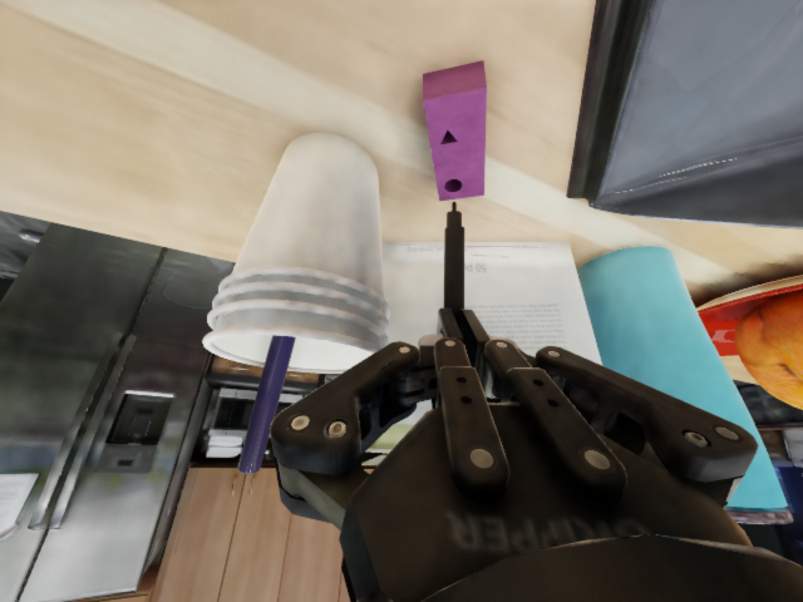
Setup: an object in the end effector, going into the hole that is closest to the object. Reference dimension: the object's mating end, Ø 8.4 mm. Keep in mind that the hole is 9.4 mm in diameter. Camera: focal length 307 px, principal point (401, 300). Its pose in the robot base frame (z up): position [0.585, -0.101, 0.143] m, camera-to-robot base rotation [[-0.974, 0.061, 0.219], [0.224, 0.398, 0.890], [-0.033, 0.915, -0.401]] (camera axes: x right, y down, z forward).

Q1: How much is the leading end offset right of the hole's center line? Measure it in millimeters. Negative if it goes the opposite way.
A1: 0.1

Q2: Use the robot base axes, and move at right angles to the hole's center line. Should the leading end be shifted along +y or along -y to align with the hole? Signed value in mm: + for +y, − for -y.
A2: -9.4

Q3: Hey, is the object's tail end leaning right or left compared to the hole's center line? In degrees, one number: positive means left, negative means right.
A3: 2.8

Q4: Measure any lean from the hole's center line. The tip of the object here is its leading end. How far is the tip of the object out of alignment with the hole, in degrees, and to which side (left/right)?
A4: 2.8 degrees, right

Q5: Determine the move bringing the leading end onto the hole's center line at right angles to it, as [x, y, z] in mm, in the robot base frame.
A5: [-0.2, -9.4, 0.0]

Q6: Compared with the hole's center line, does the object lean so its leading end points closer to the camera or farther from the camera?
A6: closer

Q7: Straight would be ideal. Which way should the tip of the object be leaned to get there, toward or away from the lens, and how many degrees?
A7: Away from the lens, 17.0°

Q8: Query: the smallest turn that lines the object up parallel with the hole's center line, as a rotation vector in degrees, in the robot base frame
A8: [17, -4, 0]

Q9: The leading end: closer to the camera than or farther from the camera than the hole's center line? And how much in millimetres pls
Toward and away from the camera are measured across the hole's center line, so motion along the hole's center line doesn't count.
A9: farther, 9.4 mm

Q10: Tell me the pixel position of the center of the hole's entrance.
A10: (453, 185)

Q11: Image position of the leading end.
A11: (454, 202)

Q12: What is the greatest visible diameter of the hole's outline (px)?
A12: 18 px

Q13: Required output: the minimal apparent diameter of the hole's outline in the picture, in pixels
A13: 13 px

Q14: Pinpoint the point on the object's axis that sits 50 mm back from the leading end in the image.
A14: (453, 289)

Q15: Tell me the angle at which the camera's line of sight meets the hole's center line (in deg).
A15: 46.1°

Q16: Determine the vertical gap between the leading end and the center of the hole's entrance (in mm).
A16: 2.9 mm

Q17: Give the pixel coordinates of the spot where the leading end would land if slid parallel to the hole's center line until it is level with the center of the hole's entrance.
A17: (454, 198)
